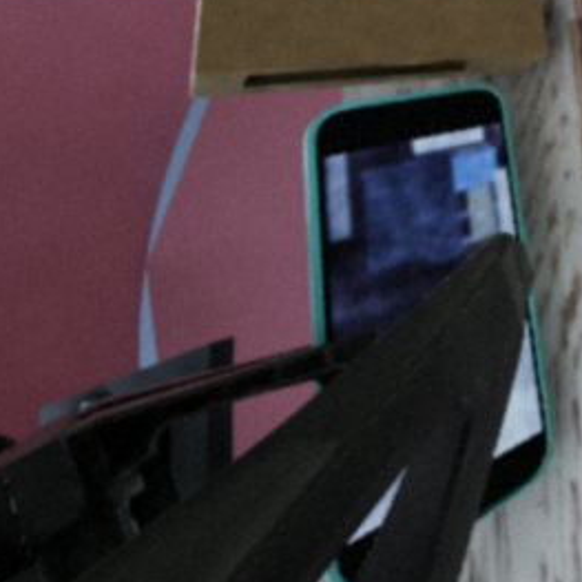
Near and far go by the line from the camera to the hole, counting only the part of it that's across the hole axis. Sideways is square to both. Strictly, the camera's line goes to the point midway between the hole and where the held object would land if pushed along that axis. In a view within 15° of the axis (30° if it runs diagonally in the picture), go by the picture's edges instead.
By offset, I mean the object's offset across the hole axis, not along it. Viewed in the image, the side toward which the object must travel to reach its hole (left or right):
Left
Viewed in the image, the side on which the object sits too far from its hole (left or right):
Right
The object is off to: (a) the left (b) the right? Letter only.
b
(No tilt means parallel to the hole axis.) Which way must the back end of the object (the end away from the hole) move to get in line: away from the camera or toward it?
Toward it
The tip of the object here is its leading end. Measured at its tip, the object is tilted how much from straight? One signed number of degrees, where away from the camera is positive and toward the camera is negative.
-5°
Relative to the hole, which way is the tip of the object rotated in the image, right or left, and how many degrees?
Left, 2 degrees
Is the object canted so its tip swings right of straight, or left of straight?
Left
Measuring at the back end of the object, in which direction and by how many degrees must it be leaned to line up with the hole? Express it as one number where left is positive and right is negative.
+2°
